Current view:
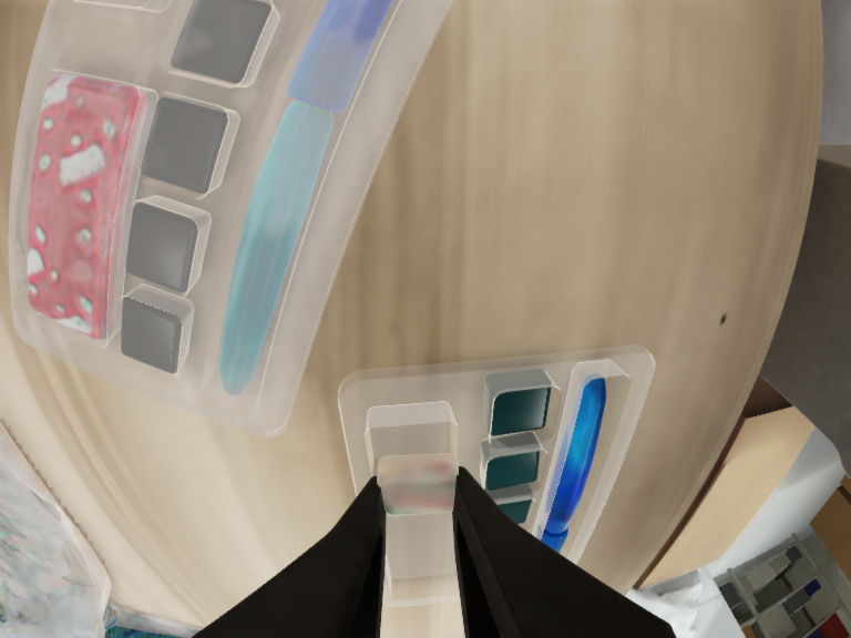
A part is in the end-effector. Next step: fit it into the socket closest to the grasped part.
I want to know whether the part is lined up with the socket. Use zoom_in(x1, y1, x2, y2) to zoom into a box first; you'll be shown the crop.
zoom_in(310, 360, 510, 560)
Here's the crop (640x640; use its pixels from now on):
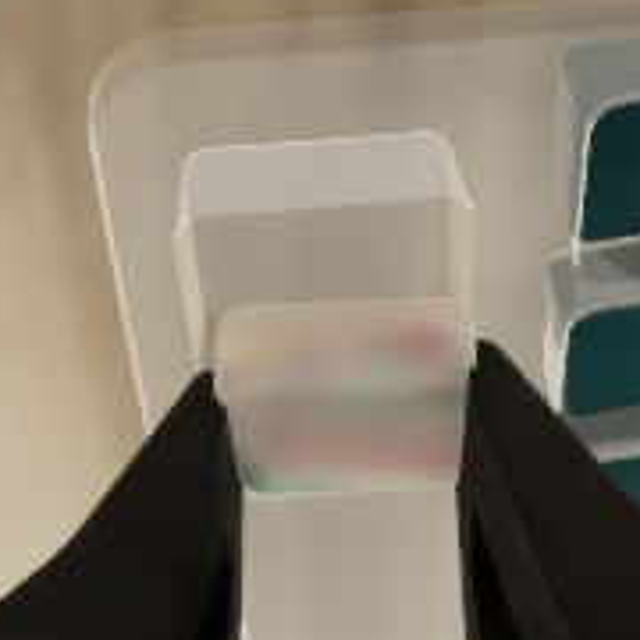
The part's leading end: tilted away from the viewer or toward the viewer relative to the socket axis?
Toward
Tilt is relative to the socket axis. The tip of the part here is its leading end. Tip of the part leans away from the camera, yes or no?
No
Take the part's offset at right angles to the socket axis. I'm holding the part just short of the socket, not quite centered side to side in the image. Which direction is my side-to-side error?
Rightward.
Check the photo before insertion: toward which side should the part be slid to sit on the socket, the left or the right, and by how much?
The left, 1.2 mm
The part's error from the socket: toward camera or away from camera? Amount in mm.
Toward camera, 9.5 mm.
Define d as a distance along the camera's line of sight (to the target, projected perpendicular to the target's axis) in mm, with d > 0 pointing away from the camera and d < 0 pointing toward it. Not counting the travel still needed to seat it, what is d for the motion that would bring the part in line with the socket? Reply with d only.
9.5
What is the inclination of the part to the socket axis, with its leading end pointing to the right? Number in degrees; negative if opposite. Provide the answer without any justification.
5.4
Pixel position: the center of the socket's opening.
(330, 309)
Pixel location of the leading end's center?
(349, 353)
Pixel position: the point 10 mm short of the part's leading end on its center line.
(351, 450)
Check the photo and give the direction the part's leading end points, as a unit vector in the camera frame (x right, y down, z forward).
[-0.03, -0.58, 0.81]
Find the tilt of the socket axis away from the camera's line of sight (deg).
46.1°
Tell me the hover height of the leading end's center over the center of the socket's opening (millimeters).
14.8 mm
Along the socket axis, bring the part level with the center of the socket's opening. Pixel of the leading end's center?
(334, 240)
